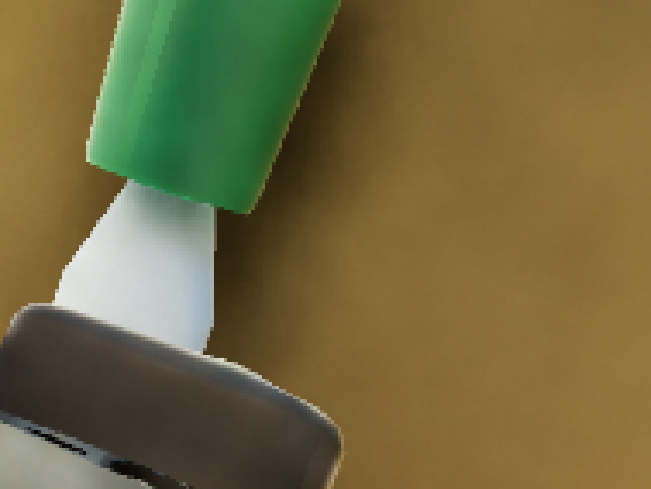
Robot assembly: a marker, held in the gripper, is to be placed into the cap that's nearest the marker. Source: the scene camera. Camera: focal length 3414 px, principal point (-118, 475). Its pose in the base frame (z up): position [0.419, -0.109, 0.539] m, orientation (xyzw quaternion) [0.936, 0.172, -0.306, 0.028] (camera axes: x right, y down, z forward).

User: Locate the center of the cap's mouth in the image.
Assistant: (167, 186)

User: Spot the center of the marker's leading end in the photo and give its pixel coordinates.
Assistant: (172, 191)

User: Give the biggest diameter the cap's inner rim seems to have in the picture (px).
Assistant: 159

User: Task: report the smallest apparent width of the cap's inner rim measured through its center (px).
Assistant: 8

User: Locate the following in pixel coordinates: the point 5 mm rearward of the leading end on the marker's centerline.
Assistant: (155, 244)

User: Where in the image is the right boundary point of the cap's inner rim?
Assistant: (244, 212)

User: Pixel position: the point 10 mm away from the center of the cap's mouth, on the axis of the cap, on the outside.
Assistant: (132, 290)

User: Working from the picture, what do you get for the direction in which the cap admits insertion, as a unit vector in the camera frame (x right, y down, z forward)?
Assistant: [0.31, -0.94, -0.16]

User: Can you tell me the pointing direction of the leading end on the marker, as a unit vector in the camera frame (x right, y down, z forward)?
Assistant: [0.30, -0.94, -0.16]

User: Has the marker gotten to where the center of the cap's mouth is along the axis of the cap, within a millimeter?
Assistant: Yes

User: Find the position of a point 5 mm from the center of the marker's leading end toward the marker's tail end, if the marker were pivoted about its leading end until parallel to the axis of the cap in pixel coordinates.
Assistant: (154, 244)

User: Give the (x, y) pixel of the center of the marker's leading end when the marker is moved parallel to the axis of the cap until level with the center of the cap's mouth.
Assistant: (173, 188)

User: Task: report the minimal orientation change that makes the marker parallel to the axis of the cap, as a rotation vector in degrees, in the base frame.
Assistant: [-1, 0, 0]

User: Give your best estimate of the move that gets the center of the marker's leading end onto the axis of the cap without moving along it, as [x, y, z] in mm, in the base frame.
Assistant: [-0.5, 0.0, 0.3]

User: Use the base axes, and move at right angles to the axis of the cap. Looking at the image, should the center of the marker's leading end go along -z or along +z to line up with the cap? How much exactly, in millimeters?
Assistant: 0.3 mm +z

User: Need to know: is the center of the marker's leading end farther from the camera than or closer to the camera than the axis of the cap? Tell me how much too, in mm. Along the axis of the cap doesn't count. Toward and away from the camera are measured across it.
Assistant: Hard to tell from this view: somewhere between 4.0 mm closer and 22.0 mm farther. A closer look or another angle would help.
